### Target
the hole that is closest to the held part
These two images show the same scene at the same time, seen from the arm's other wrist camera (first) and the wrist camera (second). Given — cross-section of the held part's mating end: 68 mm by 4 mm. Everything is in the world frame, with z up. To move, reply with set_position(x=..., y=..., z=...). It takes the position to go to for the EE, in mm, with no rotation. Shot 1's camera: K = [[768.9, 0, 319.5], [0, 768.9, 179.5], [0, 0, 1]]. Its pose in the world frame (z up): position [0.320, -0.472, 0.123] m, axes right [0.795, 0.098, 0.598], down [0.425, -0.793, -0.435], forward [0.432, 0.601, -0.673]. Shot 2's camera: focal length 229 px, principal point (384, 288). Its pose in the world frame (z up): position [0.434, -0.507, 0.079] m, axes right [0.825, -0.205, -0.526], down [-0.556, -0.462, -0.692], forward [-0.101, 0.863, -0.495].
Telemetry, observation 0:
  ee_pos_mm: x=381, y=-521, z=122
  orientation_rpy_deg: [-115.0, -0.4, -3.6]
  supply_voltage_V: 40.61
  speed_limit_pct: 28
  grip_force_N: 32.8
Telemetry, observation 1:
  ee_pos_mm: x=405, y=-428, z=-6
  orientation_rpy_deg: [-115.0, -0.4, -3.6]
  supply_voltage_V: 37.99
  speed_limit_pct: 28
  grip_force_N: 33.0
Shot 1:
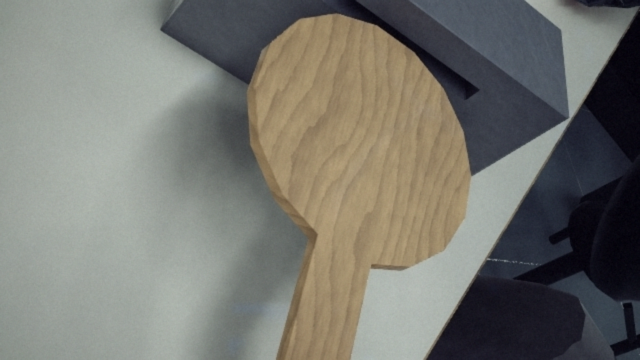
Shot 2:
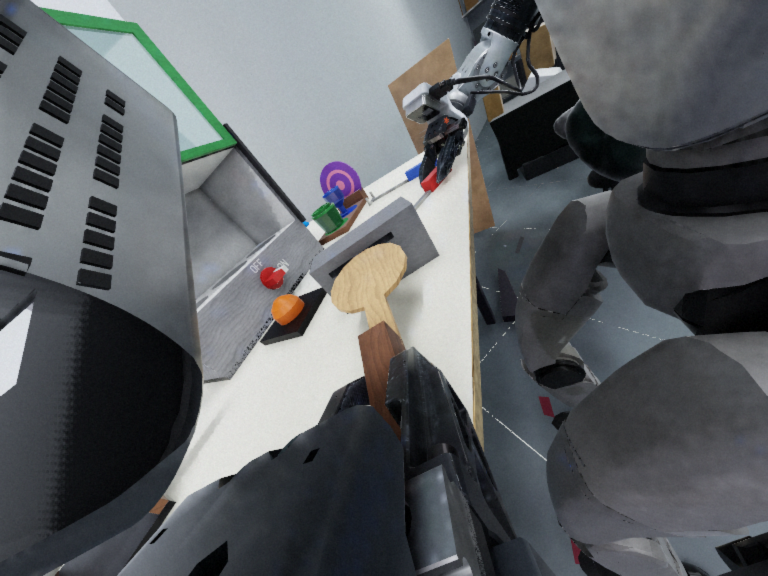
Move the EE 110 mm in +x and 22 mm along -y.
set_position(x=515, y=-450, z=-6)
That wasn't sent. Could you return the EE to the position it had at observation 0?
set_position(x=381, y=-521, z=122)
